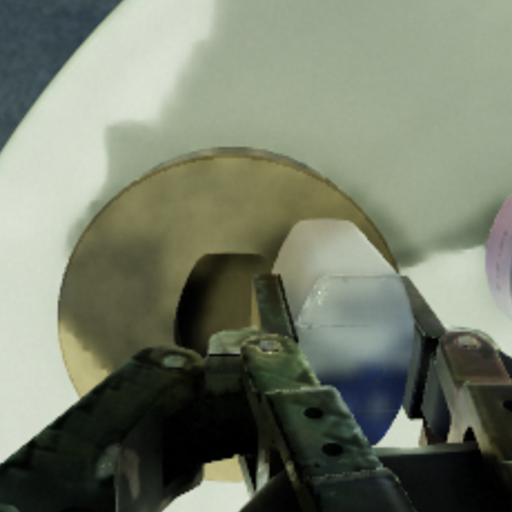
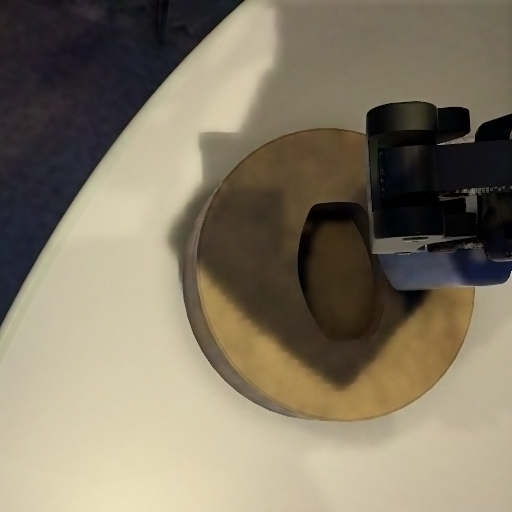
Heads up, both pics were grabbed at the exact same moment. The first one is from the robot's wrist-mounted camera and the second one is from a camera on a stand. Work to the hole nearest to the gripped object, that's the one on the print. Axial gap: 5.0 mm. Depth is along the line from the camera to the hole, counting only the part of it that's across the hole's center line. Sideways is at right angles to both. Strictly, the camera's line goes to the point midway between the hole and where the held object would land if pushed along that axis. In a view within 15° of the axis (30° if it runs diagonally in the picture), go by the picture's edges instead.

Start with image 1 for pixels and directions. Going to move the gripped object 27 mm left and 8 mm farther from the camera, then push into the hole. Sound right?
Not yet. Swing the gripped object's rear end 7° closer to the camera, pivoting on its leading end. Then make that move, and guide it straight in.

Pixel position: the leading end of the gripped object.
x=319, y=296

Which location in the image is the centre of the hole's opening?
x=231, y=334

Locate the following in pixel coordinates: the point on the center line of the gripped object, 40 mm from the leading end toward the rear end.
x=350, y=367

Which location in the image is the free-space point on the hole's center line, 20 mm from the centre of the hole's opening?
x=230, y=361

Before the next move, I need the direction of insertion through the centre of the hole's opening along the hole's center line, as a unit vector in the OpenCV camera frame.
[0.04, -0.25, 0.97]

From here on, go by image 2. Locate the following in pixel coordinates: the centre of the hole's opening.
x=343, y=269

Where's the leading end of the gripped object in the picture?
x=408, y=226

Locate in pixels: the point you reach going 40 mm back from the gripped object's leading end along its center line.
x=475, y=212

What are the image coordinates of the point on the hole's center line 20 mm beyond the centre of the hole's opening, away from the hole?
x=366, y=259

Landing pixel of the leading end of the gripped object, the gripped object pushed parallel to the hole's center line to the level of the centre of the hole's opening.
x=402, y=229

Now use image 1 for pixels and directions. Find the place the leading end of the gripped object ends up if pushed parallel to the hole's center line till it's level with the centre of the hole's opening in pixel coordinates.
x=317, y=291

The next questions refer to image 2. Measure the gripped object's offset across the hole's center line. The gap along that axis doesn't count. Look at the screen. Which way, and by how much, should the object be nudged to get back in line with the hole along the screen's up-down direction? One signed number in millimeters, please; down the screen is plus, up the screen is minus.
+4 mm

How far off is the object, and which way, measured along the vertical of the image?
4 mm toward the top
